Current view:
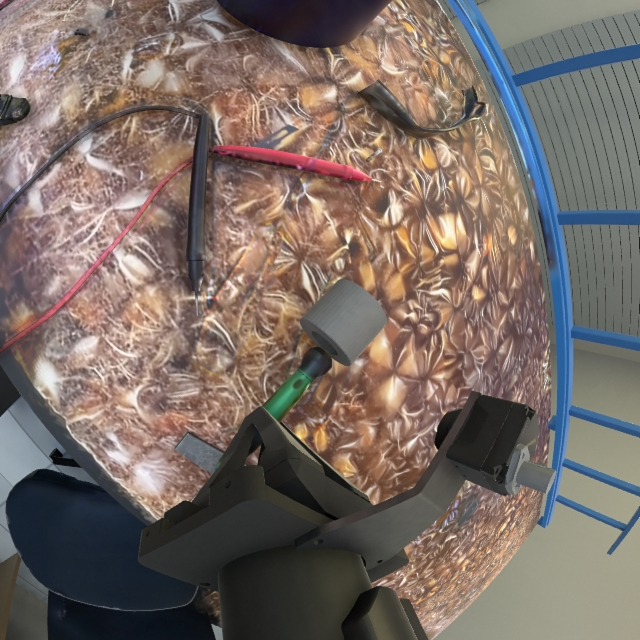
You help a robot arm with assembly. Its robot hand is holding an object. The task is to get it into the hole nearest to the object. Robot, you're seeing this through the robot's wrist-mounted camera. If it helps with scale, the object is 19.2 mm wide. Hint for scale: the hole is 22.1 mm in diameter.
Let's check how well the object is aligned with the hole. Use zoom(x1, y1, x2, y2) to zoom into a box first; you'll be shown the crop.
zoom(260, 310, 380, 430)
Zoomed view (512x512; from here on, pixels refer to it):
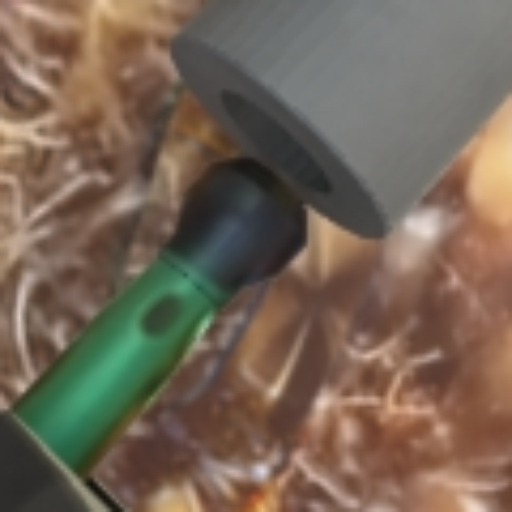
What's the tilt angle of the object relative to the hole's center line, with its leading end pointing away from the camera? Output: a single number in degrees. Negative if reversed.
1.1
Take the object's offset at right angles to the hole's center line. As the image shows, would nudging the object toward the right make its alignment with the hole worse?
Yes
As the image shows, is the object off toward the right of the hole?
Yes
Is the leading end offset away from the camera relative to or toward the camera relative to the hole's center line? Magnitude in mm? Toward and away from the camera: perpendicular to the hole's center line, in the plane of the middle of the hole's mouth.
Hard to tell from this view: probably between 4.0 mm toward and 9.0 mm away. A closer look or another angle would help.
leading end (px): [273, 185]
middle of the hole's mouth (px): [275, 142]
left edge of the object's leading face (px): [234, 150]
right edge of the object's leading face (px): [313, 220]
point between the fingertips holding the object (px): [17, 471]
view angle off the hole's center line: 77.6°
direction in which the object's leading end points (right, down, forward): [0.64, -0.71, 0.28]
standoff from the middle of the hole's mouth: 4.3 mm
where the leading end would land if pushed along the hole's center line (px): [292, 164]
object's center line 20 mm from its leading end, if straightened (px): [183, 283]
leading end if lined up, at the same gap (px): [255, 163]
